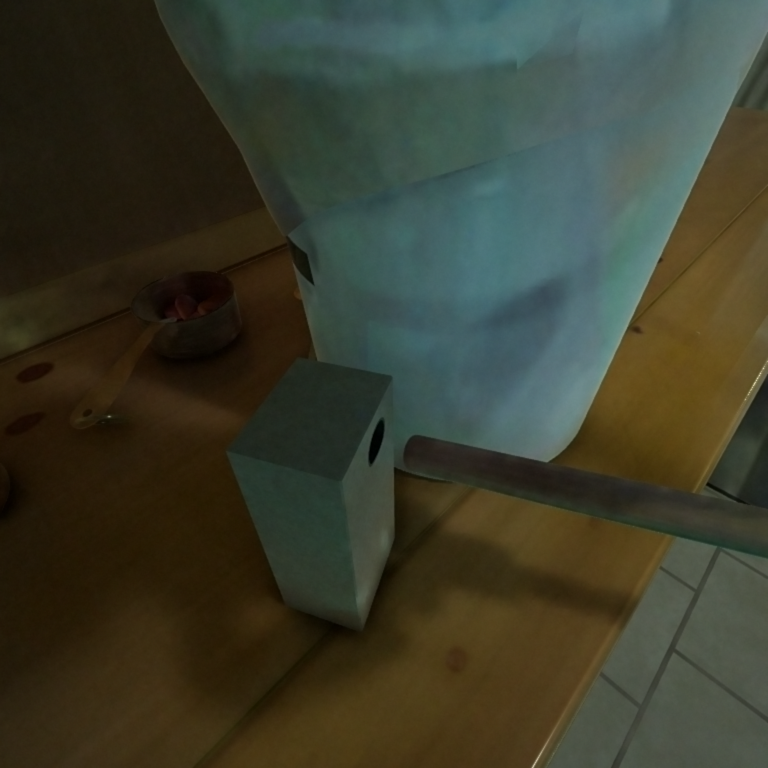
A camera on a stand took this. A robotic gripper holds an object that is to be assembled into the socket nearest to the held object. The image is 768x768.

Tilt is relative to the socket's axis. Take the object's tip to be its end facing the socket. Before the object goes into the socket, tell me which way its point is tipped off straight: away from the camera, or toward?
Away
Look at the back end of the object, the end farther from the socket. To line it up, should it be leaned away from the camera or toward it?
Away
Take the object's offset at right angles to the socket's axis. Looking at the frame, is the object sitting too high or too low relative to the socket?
Too low
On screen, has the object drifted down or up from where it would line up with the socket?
Down
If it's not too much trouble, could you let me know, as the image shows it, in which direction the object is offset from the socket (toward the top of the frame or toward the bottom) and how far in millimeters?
Toward the bottom of the frame, 0.6 mm
